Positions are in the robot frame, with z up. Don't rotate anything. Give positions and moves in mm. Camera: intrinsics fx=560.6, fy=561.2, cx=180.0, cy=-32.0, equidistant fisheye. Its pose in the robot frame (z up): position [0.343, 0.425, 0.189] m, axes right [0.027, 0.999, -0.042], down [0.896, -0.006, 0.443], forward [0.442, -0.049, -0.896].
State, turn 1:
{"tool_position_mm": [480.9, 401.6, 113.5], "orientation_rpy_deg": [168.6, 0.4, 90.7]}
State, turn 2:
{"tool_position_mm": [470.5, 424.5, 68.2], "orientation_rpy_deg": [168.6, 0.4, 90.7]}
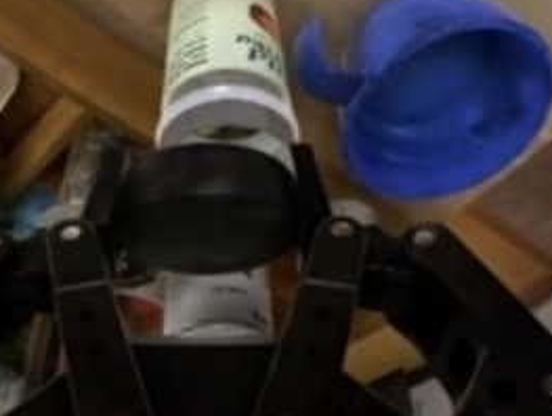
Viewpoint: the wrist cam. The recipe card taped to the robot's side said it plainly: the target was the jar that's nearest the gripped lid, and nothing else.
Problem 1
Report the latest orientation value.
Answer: [168.6, 0.4, 90.7]
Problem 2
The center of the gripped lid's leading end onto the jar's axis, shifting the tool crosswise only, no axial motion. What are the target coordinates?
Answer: [476.9, 431.1, 68.2]
